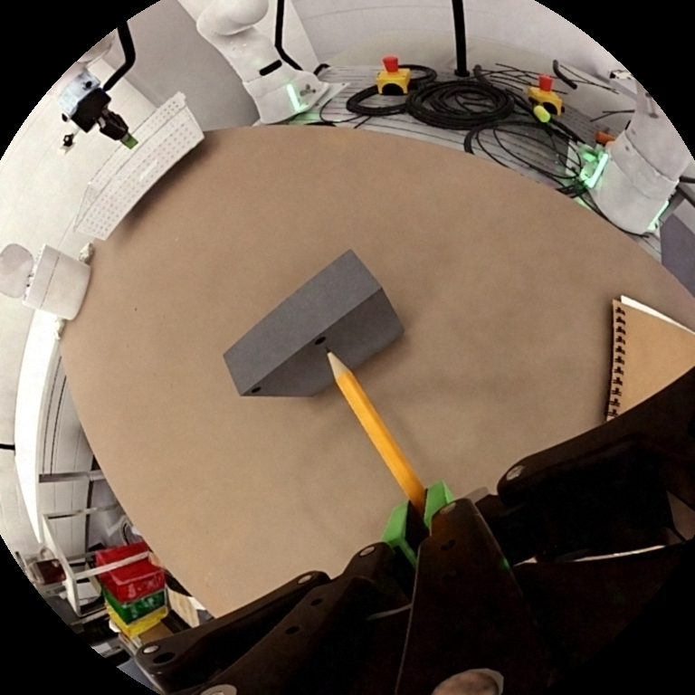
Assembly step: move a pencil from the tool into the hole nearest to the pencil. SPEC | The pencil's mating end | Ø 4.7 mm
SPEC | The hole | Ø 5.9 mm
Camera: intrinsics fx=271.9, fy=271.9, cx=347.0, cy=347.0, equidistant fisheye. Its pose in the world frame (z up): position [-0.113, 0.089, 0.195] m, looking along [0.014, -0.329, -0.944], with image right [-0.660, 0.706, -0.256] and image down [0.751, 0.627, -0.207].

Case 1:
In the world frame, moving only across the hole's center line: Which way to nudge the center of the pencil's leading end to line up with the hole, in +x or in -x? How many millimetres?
1.1 mm +x
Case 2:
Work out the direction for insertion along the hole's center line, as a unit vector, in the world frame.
[-0.25, -0.97, 0.00]
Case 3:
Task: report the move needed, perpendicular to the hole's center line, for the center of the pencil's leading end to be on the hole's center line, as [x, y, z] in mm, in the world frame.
[1.1, -0.3, -3.3]
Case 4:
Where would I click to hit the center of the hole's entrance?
[320, 340]
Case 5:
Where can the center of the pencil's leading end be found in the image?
[325, 346]
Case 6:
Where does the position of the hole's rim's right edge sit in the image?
[326, 337]
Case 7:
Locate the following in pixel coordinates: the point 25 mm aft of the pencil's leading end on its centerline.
[354, 394]
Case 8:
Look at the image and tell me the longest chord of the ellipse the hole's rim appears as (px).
13
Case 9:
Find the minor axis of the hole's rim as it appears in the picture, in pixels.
5
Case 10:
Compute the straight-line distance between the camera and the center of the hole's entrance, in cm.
12.5 cm
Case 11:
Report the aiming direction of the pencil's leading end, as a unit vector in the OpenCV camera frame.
[-0.51, -0.80, 0.32]
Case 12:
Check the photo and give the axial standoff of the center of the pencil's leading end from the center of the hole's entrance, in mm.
4.8
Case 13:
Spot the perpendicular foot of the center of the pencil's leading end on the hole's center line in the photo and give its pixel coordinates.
[325, 349]
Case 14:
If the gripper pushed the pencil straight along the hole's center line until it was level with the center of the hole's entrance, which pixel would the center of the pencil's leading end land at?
[319, 337]
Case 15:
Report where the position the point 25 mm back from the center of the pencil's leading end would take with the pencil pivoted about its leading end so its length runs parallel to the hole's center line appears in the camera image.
[354, 394]
